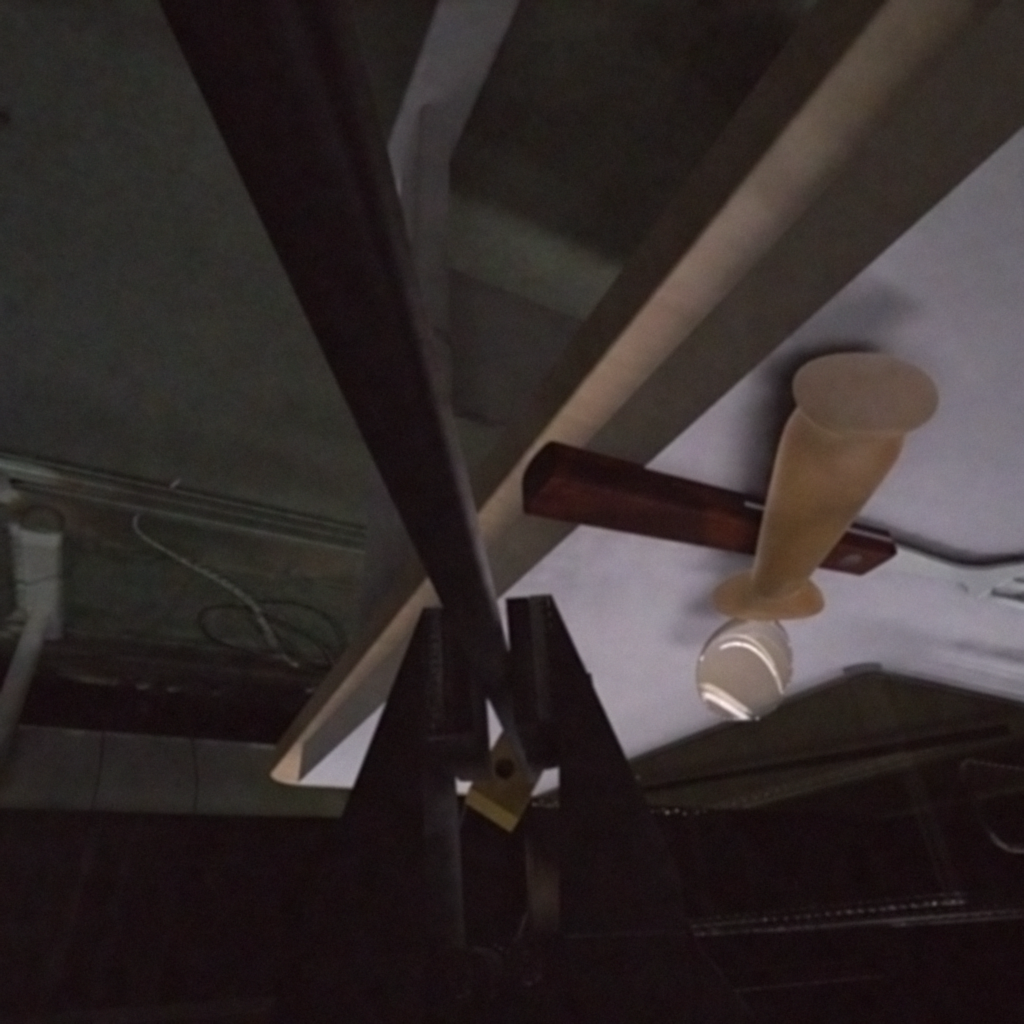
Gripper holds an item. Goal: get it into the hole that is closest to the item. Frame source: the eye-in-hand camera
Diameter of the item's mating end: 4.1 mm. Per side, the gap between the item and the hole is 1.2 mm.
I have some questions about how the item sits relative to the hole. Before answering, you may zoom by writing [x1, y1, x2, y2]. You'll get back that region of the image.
[470, 740, 580, 850]
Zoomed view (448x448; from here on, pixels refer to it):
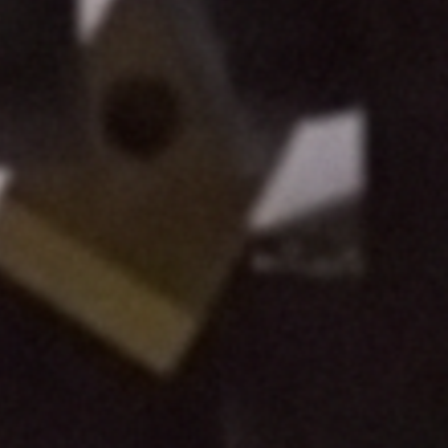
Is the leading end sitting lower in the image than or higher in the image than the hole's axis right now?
lower
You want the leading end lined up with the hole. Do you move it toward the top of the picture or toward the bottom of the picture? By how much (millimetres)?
3.0 mm up
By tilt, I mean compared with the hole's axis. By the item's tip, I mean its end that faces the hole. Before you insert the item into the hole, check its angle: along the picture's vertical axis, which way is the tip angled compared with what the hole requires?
Up
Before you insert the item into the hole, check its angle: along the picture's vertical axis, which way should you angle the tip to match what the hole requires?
Down
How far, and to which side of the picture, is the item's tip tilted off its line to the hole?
10° to the right
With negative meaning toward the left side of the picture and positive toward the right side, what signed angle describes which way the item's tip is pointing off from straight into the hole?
+10°
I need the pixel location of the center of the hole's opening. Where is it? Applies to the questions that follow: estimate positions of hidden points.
(141, 114)
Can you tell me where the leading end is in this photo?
(251, 151)
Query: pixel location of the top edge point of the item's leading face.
(251, 124)
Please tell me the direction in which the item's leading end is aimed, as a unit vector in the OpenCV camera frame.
[0.07, 0.48, 0.87]
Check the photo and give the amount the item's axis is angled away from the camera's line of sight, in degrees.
7
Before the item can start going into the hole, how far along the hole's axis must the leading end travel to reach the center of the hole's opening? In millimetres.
Hard to tell from nearly end-on: roughly 0 to 18 mm. A side view would help.
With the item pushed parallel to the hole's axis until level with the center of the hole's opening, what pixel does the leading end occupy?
(249, 155)
